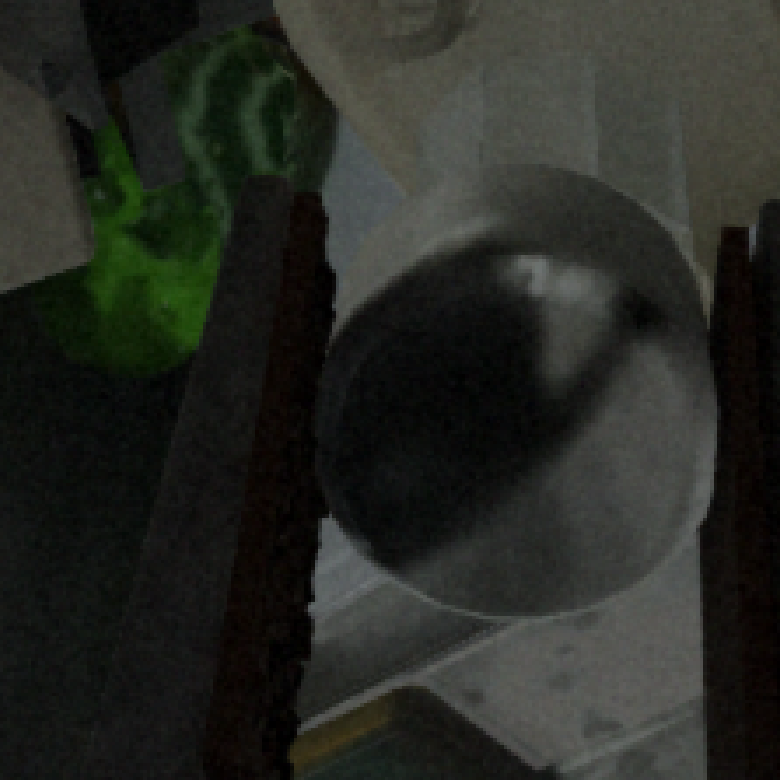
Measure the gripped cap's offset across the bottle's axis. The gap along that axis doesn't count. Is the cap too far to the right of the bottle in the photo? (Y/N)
N
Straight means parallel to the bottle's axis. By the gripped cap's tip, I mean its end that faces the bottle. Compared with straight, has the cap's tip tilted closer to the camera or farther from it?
Farther from the camera.
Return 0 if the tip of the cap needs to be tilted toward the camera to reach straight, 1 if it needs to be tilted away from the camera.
0
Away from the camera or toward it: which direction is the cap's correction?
Away from the camera.
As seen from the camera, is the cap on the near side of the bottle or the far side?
near
